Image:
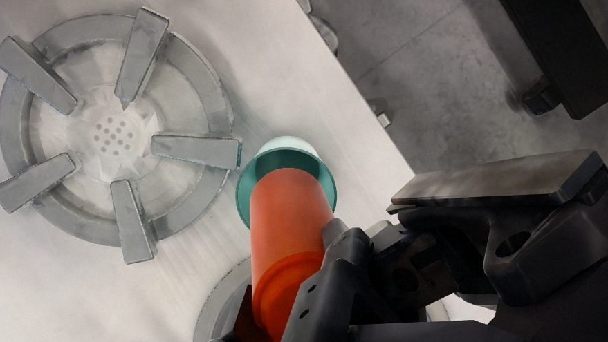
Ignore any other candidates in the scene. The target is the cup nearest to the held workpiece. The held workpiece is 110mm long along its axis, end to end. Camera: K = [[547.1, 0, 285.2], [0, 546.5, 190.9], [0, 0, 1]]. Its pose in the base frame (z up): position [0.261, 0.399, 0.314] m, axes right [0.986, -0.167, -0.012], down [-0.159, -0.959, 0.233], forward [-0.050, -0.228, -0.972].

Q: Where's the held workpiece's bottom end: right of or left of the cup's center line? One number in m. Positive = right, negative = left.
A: 0.001

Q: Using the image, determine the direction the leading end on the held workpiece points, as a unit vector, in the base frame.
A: [-0.07, 0.13, -0.99]

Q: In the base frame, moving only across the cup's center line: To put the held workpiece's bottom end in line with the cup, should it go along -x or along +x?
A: -x

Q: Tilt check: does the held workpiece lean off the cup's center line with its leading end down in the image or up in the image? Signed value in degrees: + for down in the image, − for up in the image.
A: -7

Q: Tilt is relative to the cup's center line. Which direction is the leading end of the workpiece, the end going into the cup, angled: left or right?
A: left

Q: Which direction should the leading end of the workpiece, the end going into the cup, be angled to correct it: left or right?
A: right

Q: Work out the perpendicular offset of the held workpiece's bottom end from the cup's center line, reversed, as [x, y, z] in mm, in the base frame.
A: [-0.8, -0.1, 0.0]

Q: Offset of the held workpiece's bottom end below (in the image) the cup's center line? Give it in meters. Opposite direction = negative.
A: 0.000
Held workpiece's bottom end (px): [287, 202]
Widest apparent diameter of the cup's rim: 97 px
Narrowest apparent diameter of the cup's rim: 93 px
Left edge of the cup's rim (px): [237, 197]
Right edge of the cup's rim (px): [334, 197]
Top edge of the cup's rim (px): [286, 149]

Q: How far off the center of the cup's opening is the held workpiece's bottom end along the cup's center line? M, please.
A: Unclear from nearly end-on: probably 0.003 to 0.029 m. A look from the side would help.
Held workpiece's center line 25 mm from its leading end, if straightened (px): [287, 218]
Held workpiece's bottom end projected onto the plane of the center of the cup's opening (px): [287, 196]
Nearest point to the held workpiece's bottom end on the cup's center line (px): [285, 203]
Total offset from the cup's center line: 0.001 m
